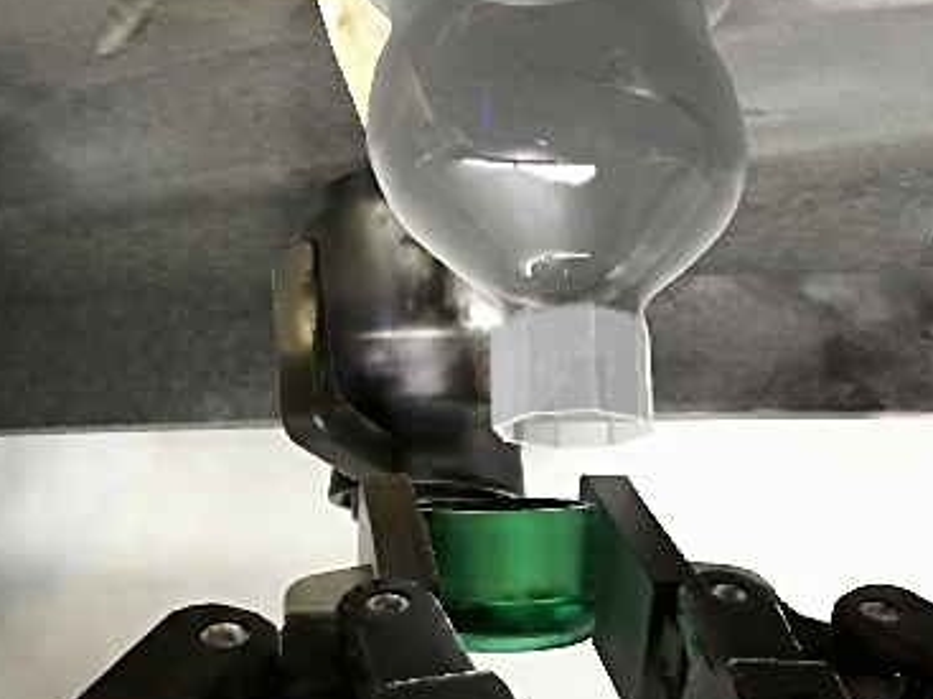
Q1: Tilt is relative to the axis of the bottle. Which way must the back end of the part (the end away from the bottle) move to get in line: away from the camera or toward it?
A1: Toward it

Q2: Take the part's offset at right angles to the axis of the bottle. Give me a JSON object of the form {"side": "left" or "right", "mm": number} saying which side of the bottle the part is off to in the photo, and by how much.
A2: {"side": "left", "mm": 11.5}

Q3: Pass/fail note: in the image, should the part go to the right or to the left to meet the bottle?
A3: To the right
